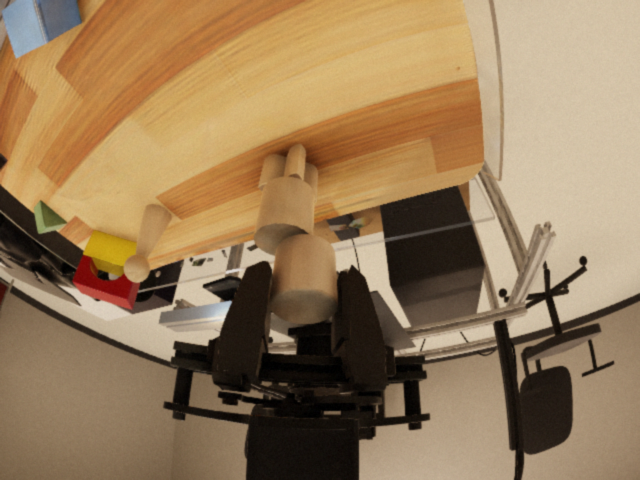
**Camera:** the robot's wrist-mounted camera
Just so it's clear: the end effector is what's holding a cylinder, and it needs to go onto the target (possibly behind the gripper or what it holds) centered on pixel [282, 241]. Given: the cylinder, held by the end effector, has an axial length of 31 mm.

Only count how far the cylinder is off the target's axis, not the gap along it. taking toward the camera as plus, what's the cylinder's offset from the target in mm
-4 mm

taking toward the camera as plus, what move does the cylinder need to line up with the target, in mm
+4 mm

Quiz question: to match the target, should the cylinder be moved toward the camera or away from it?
Toward it

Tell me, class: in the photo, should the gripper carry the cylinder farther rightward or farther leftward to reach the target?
It should carry it farther leftward.

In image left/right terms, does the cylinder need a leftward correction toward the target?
Yes

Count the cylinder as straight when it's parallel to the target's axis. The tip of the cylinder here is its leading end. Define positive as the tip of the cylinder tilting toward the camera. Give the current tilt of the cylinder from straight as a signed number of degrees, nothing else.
-11

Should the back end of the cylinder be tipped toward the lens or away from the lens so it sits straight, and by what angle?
Away from the lens, 11°

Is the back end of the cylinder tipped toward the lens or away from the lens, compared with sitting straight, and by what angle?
Toward the lens, 11°
